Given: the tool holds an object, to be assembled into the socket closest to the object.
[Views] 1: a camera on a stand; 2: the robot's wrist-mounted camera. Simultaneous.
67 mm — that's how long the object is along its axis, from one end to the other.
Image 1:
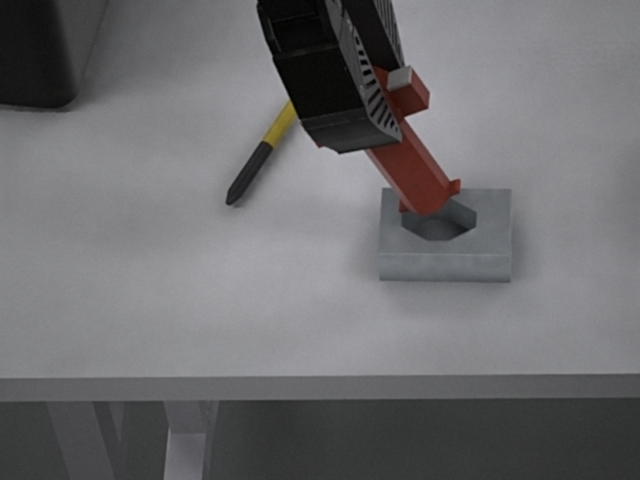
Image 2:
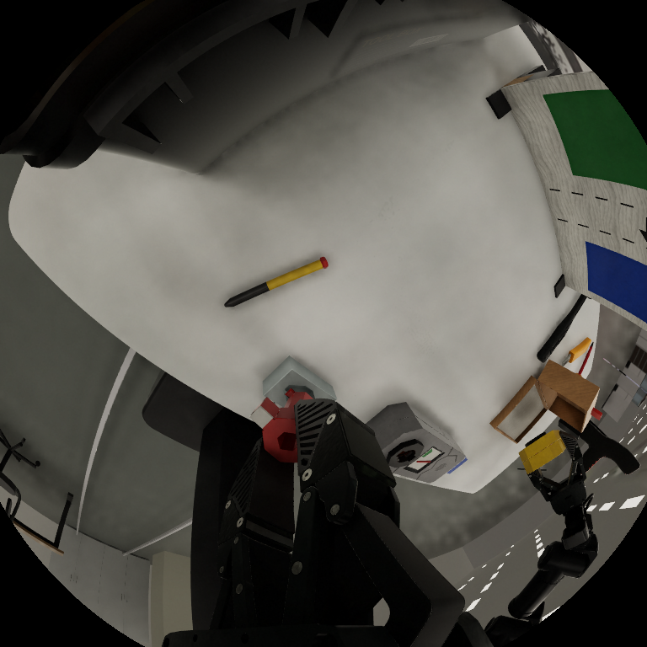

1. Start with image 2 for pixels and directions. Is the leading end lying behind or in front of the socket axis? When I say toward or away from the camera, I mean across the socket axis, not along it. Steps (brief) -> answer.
Image 2: leading end at (301, 402), socket at (299, 396)
Image 1: leading end at (432, 199), socket at (438, 219)
Let g be the gap along the axis, d the offset away from image 2's camera, and s the offset to the right in image 2
s ≈ 0.3 mm
In image 2 it looks 4.9 mm out along the axis: 0.68 g + 0.73 d = 4.9
In image 1 it looks 8.8 mm out along the axis: 0.62 g - 0.53 d + 0.58 s = 8.8
Solving: g = 10.9 mm, d = -3.5 mm
=> in front

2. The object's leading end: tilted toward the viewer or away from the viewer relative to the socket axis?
away

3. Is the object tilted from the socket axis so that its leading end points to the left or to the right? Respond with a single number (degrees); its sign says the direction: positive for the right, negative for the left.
+11
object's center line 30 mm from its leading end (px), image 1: (397, 152)
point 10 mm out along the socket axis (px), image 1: (438, 204)
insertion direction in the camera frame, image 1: [0.08, 0.61, 0.79]
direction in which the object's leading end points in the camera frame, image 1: [0.51, 0.63, 0.59]
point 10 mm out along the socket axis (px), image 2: (301, 404)
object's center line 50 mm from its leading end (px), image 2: (292, 429)
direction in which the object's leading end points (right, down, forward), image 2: [0.03, -0.05, 1.00]
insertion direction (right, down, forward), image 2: [-0.22, -0.43, 0.87]
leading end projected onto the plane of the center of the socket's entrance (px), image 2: (299, 393)
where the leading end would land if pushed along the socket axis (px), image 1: (433, 214)

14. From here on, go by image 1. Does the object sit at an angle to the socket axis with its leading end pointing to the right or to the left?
right

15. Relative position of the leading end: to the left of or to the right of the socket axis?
left

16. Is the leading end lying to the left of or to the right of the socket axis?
left
